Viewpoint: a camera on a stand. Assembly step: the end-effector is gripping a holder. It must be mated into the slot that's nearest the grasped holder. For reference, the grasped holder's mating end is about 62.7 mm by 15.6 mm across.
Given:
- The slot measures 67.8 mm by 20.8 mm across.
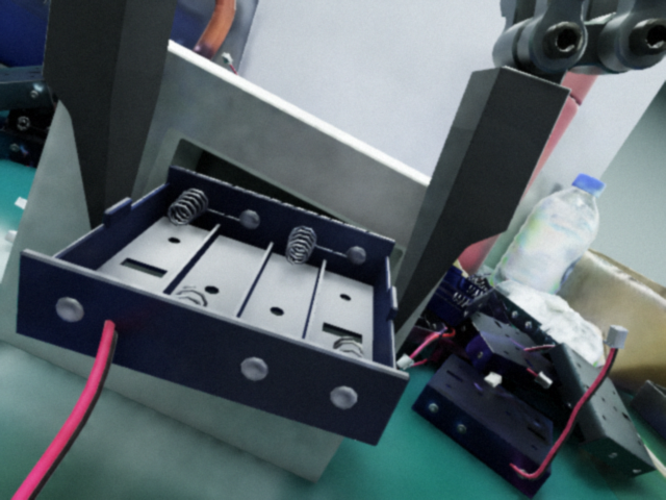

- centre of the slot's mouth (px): (278, 228)
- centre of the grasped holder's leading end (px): (277, 227)
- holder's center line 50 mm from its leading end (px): (224, 327)
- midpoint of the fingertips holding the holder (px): (243, 305)
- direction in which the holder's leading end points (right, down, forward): [0.08, -0.39, 0.92]
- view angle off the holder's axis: 23.4°
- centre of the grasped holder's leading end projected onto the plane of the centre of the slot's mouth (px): (278, 225)
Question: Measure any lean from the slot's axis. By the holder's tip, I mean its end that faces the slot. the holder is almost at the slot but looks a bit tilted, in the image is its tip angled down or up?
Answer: its tip is angled up.
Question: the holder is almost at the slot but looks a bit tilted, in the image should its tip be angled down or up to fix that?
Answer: its tip should be angled down.
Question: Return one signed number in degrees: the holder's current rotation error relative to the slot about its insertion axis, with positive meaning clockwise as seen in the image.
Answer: -8.2
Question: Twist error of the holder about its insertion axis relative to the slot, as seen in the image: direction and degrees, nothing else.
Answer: counterclockwise 8.2°
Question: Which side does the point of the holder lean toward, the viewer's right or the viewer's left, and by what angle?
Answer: The viewer's right, 1.9°
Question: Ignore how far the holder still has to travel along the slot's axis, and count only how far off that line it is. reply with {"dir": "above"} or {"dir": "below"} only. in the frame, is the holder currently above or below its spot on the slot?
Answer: {"dir": "above"}
